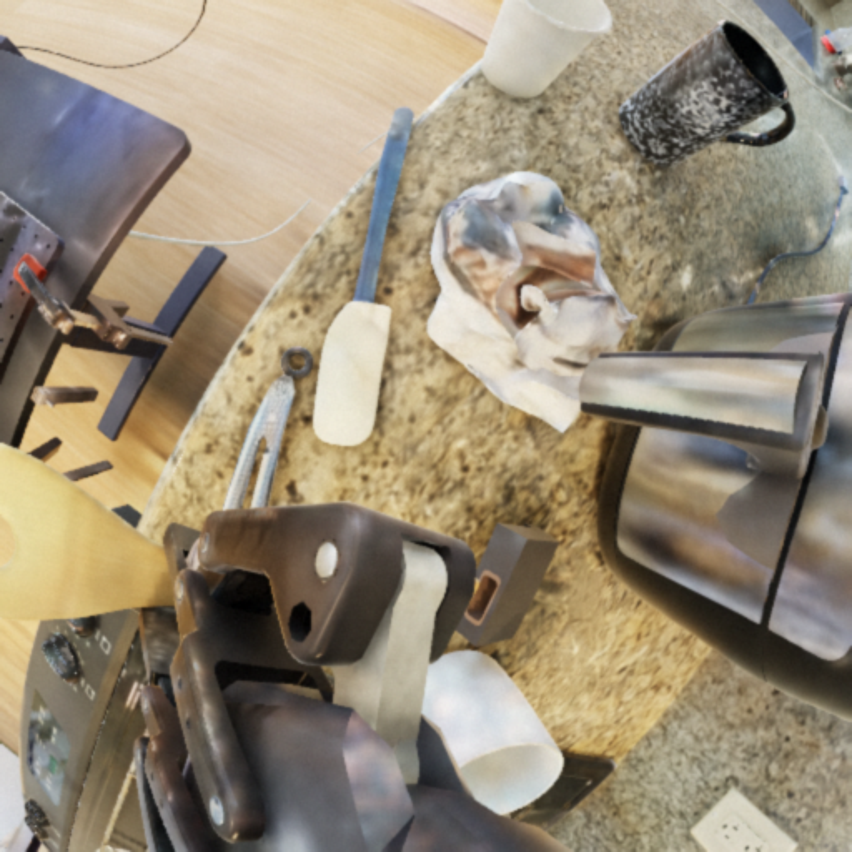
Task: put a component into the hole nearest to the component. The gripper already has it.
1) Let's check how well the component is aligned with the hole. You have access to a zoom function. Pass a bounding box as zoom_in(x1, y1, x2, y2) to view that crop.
zoom_in(380, 510, 550, 680)
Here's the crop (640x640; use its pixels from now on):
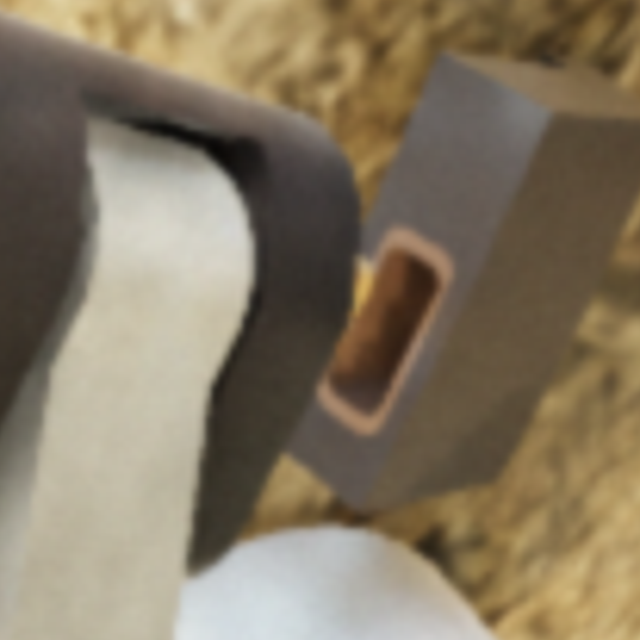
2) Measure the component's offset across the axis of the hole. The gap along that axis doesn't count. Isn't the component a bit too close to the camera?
No
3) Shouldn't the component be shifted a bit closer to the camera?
Yes
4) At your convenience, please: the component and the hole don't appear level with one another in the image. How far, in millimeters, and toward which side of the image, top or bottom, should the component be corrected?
Toward the bottom, 3 mm
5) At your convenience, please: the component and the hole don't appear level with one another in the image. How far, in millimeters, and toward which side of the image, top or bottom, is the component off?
Toward the top, 3 mm
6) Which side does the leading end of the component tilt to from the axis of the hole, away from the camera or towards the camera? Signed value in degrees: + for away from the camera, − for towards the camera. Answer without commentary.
6
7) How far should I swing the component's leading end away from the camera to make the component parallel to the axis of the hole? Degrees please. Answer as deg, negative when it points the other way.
-6
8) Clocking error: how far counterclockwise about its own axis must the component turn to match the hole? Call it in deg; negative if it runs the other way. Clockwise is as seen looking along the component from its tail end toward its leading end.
0
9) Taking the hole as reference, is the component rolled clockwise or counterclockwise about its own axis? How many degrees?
0°
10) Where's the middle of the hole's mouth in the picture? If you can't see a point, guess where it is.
(382, 332)
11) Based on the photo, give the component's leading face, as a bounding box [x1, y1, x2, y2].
[297, 256, 378, 378]
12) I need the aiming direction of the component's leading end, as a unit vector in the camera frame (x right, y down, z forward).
[0.61, 0.30, 0.73]
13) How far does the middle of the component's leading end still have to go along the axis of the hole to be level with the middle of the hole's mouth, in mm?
10 mm
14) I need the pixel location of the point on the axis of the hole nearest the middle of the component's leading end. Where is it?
(349, 334)
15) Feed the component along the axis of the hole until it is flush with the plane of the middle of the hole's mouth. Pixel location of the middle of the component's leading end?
(369, 315)
